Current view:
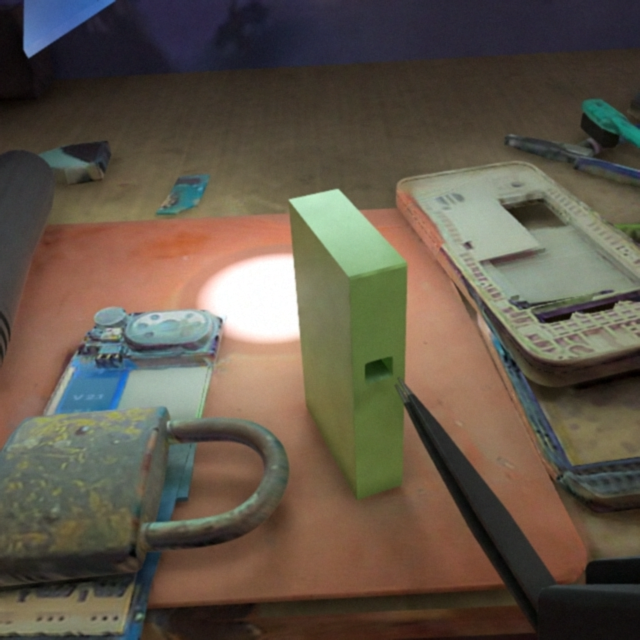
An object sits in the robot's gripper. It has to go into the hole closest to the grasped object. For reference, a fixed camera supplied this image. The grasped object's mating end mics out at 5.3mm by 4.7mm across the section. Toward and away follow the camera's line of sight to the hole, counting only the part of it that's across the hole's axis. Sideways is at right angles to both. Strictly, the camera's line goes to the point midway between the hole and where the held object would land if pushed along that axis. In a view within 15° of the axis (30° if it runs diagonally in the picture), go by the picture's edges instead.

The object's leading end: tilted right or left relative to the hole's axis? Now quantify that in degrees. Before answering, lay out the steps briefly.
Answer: Leading end at [397, 381]
50 mm back along its center line: [505, 546]
If it were straight, that would be at [512, 541]
The difference has a component of 8.6 px left
At about 5.33 px/mm, that's 8.6 / 5.33 = 1.6 mm
Its tail end leans asin(1.6 / 50) = 2° that way, so its leading end points right
Final answer: Right, 2°

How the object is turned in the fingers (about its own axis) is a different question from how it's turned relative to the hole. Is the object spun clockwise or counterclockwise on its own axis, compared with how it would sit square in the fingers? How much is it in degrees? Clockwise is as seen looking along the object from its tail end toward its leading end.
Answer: Clockwise, 9°

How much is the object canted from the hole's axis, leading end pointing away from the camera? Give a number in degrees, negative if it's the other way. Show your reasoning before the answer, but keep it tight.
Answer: Leading end at [397, 381]
50 mm back along its center line: [505, 546]
If it were straight, that would be at [512, 541]
The difference has a component of 0.2 px away from the camera
At about 2.69 px/mm, that's 0.2 / 2.69 = 0.1 mm
Its tail end leans asin(0.1 / 50) = 0° that way
Final answer: 0

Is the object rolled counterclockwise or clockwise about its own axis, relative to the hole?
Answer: Clockwise

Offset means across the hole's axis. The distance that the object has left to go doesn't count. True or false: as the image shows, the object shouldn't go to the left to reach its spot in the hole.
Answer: False

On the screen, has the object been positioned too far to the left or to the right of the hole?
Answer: It has been positioned too far to the right.

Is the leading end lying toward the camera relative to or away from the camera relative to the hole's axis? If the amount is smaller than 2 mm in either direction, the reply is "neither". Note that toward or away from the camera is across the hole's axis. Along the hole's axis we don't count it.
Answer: Away

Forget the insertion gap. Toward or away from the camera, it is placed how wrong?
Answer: Too far away from the camera
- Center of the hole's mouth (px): [378, 370]
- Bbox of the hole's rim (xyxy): [364, 355, 392, 384]
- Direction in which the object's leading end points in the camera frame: [-0.33, -0.56, 0.76]
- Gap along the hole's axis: 1.4 mm
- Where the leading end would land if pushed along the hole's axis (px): [394, 377]
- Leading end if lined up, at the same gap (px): [381, 373]
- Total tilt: 2°
